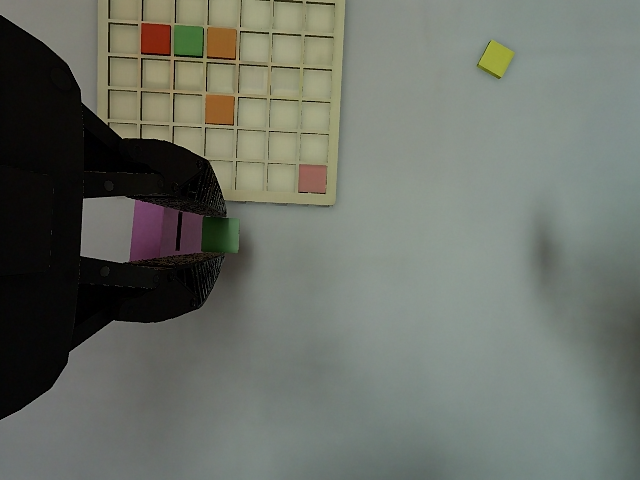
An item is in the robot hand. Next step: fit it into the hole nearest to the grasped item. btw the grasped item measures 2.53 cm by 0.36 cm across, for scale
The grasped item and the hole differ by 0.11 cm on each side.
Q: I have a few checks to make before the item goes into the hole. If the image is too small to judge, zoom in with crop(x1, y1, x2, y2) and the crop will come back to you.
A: crop(150, 160, 280, 290)
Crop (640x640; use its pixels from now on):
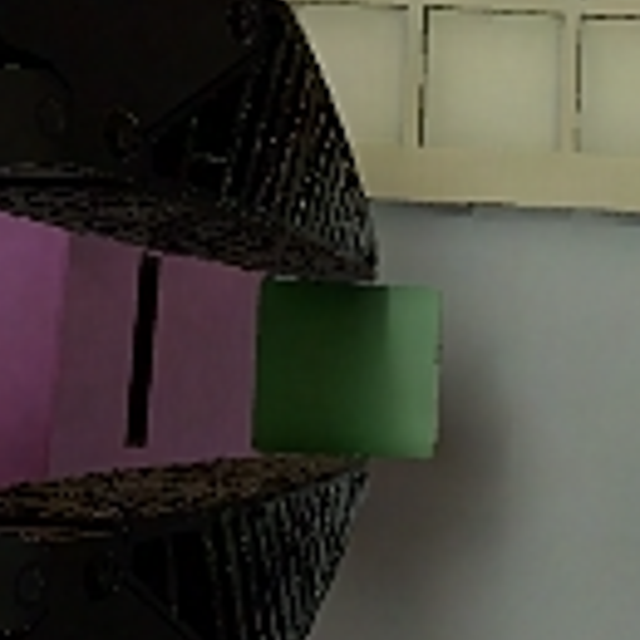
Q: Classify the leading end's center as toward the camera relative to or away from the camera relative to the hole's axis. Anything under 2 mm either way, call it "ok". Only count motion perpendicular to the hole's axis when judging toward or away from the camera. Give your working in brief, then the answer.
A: Leading end at [258, 364], hole at [143, 350]
Gap along the axis ≈ 22.1 mm
Pushed straight in, it lands at [105, 357]
Its miss has a component of 37.7 px toward the camera
Scale that way ≈ 3.37 px/mm
Offset = 37.7 / 3.37 = 11.2 mm
Answer: toward
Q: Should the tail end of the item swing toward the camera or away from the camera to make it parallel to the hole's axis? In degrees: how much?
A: toward, 8°
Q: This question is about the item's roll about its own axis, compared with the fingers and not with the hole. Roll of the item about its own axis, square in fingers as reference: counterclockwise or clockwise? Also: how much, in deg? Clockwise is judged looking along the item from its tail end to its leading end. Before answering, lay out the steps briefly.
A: Across its leading end, its midline runs from [254, 450] to [262, 277]
Square in the fingers, that would run from [253, 450] to [263, 277]
So it's rolled about 1° counterclockwise
Answer: counterclockwise, 1°
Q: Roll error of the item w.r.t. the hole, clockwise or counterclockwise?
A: counterclockwise
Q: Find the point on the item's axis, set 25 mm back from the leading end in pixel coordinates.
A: [435, 373]
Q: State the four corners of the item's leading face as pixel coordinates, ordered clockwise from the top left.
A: [259, 277], [265, 278], [257, 449], [251, 451]
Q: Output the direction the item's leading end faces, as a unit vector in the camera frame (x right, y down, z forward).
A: [-0.99, -0.05, -0.16]
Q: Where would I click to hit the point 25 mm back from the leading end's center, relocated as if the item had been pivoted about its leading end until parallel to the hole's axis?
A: [430, 372]
